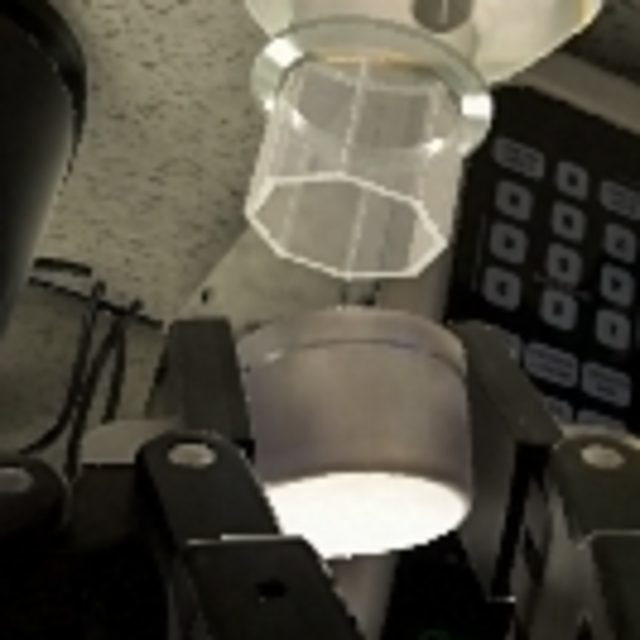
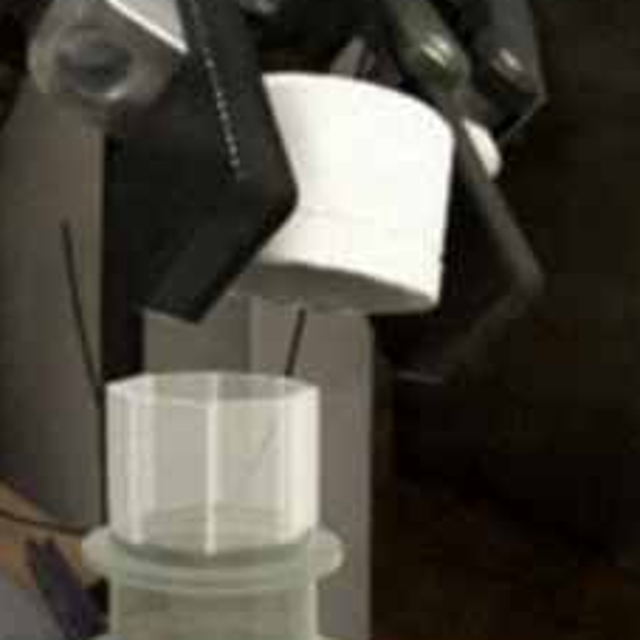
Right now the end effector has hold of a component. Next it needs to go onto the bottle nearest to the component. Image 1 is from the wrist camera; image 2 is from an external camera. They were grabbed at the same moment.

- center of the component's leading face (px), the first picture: (344, 362)
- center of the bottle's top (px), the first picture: (344, 229)
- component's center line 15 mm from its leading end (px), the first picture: (349, 468)
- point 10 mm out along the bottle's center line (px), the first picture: (329, 298)
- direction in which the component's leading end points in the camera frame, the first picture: [0.04, -0.82, 0.57]
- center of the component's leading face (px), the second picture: (301, 292)
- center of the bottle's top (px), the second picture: (212, 387)
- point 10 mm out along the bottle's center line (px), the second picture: (212, 307)
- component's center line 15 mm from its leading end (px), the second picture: (322, 170)
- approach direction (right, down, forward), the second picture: [-0.02, 1.00, 0.00]
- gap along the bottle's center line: 13 mm
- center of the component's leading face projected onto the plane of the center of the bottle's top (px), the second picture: (300, 397)
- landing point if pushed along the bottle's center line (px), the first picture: (361, 280)

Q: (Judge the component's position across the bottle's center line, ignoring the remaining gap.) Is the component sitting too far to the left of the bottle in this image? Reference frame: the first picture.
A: No

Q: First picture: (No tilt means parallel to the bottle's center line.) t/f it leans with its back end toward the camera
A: true

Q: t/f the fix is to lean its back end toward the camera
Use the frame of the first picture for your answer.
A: false

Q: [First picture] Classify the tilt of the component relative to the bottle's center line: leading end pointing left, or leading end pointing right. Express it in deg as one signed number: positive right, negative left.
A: -14

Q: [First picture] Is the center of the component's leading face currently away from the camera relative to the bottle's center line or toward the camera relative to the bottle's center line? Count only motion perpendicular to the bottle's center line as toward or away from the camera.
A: away

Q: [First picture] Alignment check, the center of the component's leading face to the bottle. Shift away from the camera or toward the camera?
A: toward
